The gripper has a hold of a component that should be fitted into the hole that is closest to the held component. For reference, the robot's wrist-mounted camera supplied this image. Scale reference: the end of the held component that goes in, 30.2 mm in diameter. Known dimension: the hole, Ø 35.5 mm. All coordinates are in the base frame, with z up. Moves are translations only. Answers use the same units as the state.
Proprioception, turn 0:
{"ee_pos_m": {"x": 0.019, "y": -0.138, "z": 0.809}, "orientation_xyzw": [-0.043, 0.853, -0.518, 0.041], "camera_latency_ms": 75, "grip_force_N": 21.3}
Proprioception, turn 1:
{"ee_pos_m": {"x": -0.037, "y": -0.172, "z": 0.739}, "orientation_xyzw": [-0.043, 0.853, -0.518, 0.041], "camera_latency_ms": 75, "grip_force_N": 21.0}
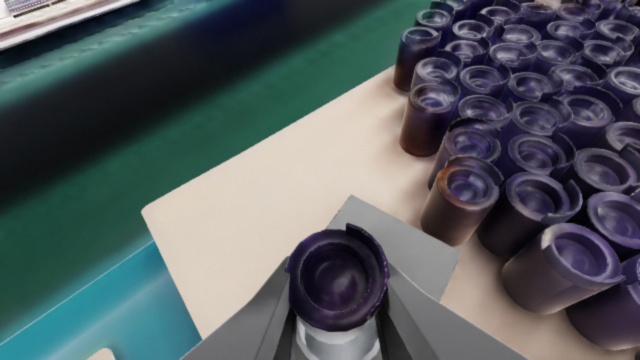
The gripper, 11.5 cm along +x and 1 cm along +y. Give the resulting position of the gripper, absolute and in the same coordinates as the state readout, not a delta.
{"x": 0.078, "y": -0.162, "z": 0.739}

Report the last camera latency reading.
75 ms
